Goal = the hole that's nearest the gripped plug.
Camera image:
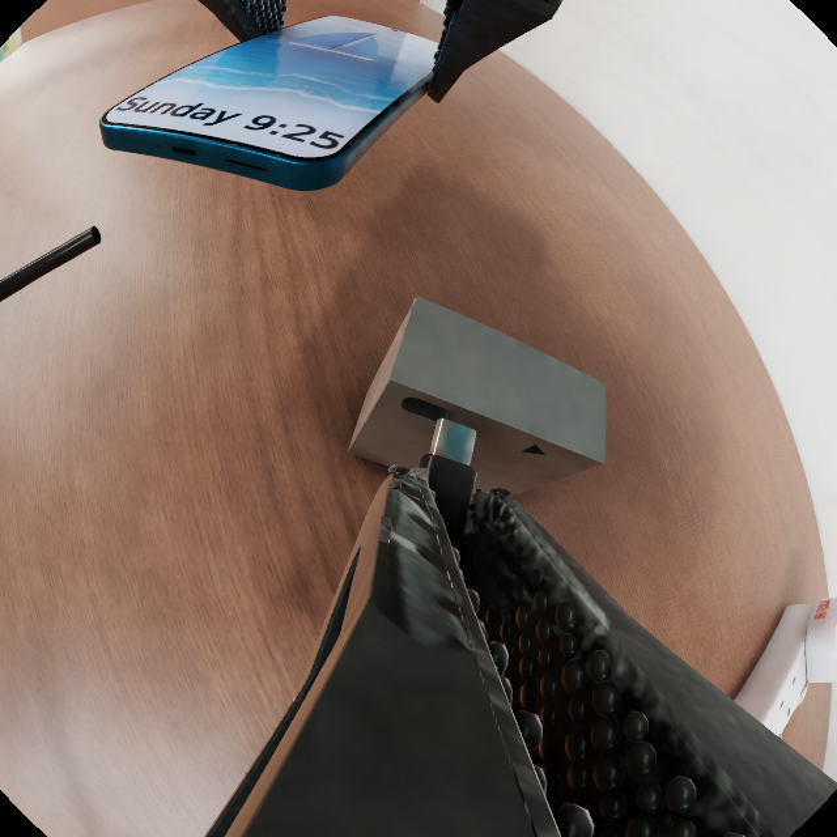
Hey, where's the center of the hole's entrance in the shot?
(428, 410)
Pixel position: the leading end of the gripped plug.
(457, 425)
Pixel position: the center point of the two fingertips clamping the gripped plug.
(444, 506)
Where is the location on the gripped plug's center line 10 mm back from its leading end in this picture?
(446, 473)
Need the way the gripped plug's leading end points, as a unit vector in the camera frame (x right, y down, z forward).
[0.24, -0.89, 0.38]
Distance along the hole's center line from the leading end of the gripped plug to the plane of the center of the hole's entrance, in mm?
3 mm
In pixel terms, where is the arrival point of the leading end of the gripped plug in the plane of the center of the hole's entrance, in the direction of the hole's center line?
(460, 410)
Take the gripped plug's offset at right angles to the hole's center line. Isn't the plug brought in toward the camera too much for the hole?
Yes
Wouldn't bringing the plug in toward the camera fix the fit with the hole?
No
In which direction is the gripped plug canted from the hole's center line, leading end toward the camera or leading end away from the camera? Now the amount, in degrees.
2° toward
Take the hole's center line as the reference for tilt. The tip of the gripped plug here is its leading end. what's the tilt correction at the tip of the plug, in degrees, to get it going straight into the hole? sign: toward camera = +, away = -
-2°
